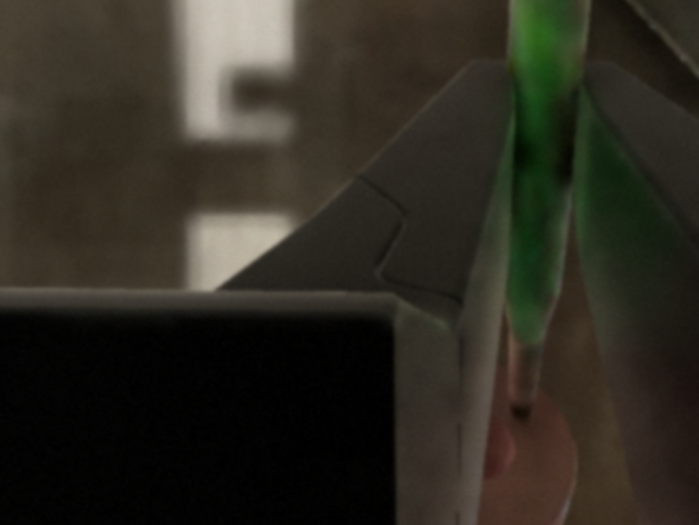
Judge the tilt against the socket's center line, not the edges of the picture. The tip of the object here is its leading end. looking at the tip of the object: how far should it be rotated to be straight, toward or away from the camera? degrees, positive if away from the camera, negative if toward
-2°
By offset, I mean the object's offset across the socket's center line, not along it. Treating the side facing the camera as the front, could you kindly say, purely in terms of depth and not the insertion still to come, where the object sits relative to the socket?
Behind it
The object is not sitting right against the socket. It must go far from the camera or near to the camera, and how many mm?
Near to the camera, by 5.4 mm.
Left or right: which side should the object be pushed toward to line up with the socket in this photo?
left
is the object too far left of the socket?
no
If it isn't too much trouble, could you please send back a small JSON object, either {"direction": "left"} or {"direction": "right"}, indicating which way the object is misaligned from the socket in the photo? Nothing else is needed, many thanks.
{"direction": "right"}
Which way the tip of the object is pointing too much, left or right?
It points too much to the right.
